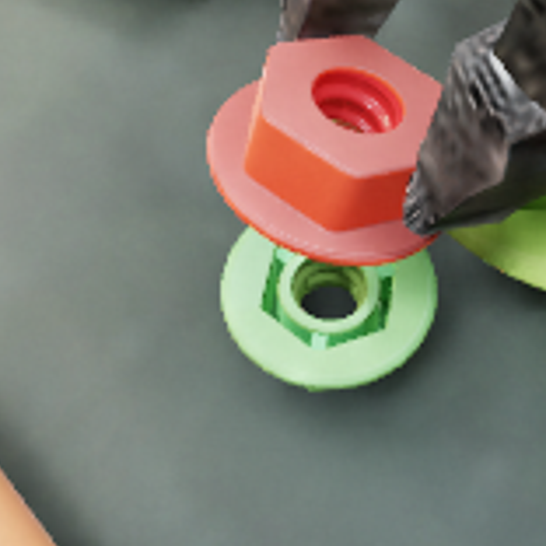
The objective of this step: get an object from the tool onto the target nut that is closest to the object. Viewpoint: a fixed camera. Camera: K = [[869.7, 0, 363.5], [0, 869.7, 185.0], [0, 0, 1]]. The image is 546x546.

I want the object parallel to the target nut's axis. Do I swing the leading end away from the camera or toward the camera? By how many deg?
Away, 9°
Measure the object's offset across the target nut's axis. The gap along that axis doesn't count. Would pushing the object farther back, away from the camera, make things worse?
Yes
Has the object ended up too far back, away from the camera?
Yes
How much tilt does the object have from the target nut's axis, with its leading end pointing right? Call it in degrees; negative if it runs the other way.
-13
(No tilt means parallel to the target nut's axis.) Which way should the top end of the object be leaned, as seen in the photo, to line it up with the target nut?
Left
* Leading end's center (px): (332, 168)
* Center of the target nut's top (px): (330, 282)
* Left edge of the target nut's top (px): (220, 279)
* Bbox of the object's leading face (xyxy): [205, 83, 451, 270]
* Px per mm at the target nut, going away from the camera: 5.5
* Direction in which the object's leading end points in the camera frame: [-0.28, 0.66, 0.70]
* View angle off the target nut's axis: 28°
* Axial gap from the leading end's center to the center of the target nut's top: 0.026 m
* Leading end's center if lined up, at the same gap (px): (332, 189)
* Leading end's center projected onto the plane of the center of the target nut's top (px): (330, 263)
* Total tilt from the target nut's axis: 16°
